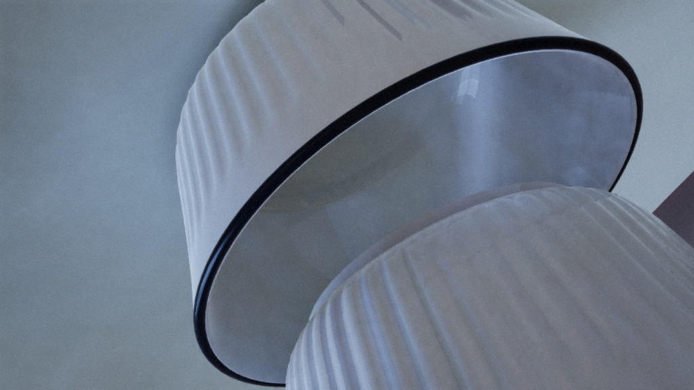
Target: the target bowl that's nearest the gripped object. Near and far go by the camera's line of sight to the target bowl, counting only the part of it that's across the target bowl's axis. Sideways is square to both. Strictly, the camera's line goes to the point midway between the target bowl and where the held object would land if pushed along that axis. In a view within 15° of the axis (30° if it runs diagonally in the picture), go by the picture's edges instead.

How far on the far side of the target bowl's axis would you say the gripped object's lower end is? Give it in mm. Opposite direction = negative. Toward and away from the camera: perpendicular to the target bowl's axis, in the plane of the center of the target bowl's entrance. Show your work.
Leading end at x=449, y=279, target bowl at x=433, y=242
Gap along the axis ≈ 5.2 mm
Pushed straight in, it lands at x=438, y=262
Its miss has a component of 19.4 px further from the camera
Scale that way ≈ 1.87 px/mm
Offset = 19.4 / 1.87 = 10.4 mm
=> 10.4
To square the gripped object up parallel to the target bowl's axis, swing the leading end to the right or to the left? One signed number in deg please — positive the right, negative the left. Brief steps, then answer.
Leading end at x=449, y=279
20 mm back along its center line: x=489, y=353
If it were straight, that would be at x=496, y=348
The difference has a component of 8.6 px to the left
At about 4.52 px/mm, that's 8.6 / 4.52 = 1.9 mm
Its tail end leans asin(1.9 / 20) = 5° that way, so its leading end points to the right
=> -5
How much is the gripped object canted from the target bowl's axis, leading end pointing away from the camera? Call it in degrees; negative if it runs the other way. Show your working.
If it were straight, the gripped object would be seen about 67° from end-on
It's seen about 67° from end-on
Its tail end leans 67 - 67 = 0°
=> 0
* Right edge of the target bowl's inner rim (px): x=635, y=108
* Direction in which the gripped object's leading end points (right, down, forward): [-0.37, -0.77, 0.52]
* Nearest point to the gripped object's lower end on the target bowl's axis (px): x=445, y=259
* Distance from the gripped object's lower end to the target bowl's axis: 10.5 mm
